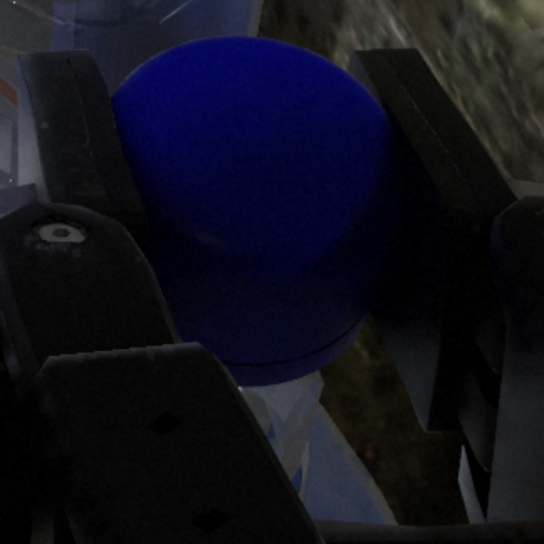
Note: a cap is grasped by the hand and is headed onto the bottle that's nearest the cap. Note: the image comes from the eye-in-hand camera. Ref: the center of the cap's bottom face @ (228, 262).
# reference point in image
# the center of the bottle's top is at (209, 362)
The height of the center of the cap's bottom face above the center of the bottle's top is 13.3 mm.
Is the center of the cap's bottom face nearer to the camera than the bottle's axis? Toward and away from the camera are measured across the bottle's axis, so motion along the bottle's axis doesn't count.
No
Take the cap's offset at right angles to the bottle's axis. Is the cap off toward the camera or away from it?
away
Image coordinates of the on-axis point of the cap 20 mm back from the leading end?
(254, 135)
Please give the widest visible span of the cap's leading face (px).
291 px
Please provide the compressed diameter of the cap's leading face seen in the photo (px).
232 px
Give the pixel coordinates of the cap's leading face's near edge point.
(204, 384)
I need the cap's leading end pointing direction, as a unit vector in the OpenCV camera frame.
[-0.03, 0.73, 0.68]
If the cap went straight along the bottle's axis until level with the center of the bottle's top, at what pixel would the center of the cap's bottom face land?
(214, 336)
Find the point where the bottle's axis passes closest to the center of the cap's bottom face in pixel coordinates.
(223, 288)
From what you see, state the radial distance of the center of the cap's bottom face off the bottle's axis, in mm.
3.3 mm
